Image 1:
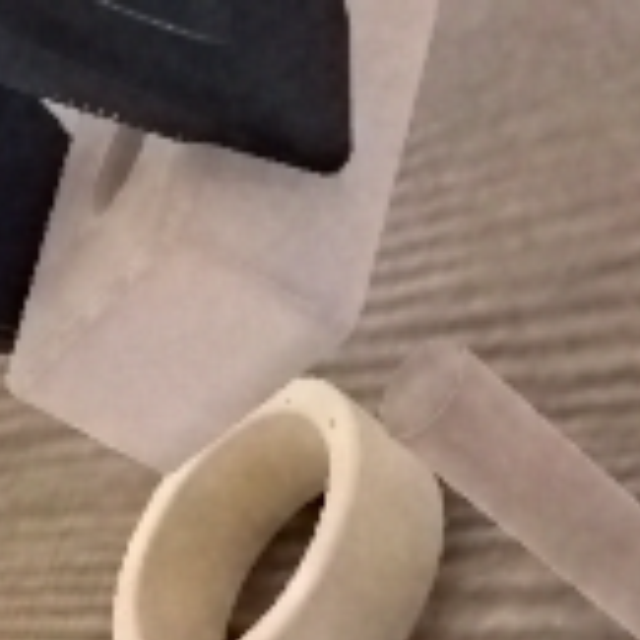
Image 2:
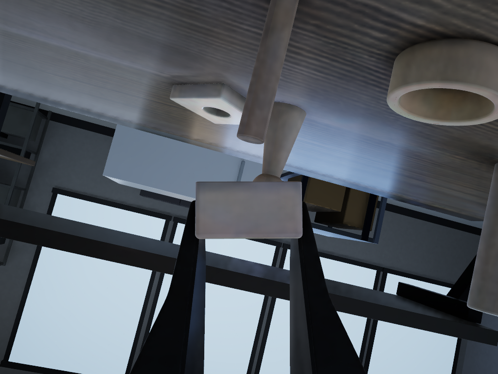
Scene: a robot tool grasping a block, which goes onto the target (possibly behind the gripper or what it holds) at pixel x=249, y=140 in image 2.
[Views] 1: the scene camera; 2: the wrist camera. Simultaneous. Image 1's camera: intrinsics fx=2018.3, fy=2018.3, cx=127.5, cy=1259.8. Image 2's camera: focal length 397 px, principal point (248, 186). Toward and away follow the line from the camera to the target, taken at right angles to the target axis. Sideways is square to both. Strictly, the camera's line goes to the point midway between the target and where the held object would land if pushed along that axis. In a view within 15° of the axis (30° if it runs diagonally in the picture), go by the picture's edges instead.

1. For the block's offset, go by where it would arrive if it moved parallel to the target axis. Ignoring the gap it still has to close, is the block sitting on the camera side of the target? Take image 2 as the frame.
No
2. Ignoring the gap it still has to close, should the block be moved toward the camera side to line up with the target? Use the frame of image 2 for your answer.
Yes
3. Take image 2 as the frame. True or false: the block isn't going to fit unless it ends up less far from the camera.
True
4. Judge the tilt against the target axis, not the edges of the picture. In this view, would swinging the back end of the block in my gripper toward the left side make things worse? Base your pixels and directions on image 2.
No
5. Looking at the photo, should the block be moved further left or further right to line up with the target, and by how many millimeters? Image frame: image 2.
Further left, 2.9 mm
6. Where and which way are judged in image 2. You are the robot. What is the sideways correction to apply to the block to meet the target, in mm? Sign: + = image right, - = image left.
-2.9 mm
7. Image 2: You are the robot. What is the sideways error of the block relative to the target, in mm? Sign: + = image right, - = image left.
+2.9 mm
